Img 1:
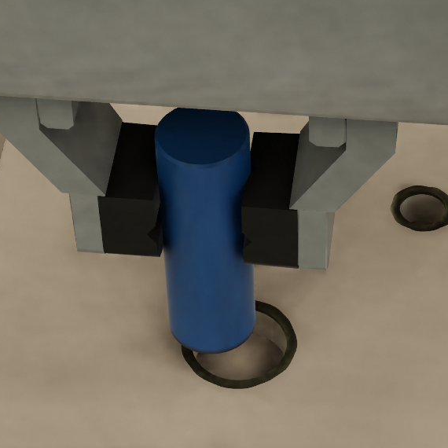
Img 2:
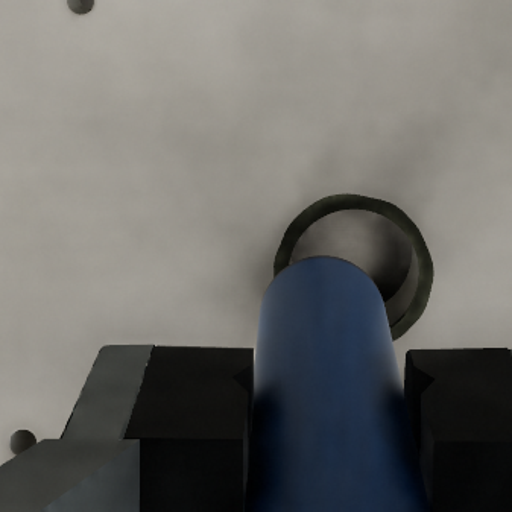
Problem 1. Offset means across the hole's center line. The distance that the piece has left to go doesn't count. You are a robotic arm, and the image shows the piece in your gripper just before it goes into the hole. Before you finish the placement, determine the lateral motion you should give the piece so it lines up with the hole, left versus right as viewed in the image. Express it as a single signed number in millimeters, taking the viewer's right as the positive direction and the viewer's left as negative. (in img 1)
+4.8 mm
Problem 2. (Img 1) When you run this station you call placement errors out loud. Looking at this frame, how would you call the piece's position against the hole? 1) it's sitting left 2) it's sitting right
1
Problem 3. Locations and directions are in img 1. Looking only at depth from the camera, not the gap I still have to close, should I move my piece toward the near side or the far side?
Toward the far side.
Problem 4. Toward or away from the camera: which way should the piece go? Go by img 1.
Away from the camera
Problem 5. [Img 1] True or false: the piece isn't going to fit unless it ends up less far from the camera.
False
